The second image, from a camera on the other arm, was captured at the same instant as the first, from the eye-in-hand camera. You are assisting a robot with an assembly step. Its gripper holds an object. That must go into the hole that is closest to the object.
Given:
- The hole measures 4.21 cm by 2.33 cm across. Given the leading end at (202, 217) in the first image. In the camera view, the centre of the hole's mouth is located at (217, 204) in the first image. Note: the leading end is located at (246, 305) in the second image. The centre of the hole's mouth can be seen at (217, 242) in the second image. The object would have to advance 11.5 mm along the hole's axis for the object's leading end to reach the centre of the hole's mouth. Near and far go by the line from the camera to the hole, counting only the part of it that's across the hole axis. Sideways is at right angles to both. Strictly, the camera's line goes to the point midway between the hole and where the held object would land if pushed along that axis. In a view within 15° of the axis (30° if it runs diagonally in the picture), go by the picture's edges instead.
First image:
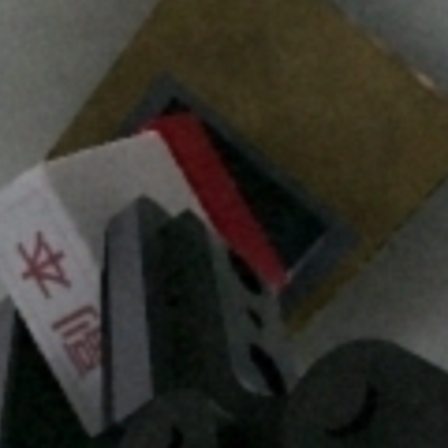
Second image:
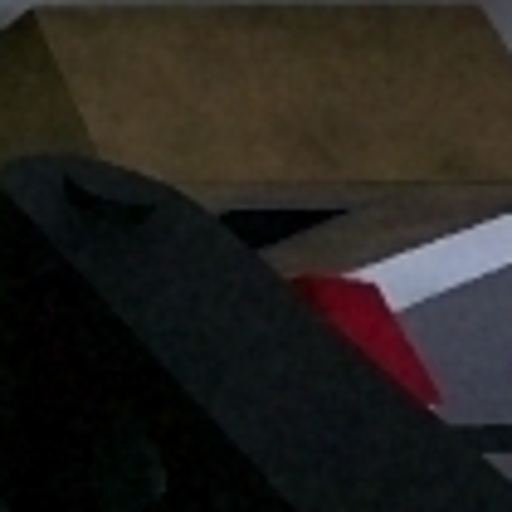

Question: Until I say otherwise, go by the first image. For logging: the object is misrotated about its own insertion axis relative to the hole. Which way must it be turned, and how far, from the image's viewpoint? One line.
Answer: counterclockwise 19.4 degrees
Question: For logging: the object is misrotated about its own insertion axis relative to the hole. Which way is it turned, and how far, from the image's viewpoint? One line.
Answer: clockwise 19.4 degrees
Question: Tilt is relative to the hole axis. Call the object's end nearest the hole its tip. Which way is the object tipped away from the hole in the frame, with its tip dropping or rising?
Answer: dropping
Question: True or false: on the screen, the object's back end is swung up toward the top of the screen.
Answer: True
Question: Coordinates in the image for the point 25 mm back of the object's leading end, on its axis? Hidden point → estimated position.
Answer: (161, 242)
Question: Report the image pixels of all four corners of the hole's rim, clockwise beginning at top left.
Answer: (174, 95), (334, 231), (260, 312), (109, 179)
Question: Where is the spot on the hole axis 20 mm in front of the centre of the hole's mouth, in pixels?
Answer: (192, 225)
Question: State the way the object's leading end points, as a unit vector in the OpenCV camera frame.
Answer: [0.34, -0.14, 0.93]
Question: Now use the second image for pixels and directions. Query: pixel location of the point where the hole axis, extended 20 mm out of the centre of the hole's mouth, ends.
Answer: (271, 353)
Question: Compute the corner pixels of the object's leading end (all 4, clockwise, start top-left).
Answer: (125, 328), (307, 272), (376, 280), (191, 334)
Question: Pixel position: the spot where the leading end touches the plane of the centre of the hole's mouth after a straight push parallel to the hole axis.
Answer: (215, 242)
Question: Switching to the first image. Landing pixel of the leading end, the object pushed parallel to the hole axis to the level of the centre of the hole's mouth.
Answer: (216, 205)
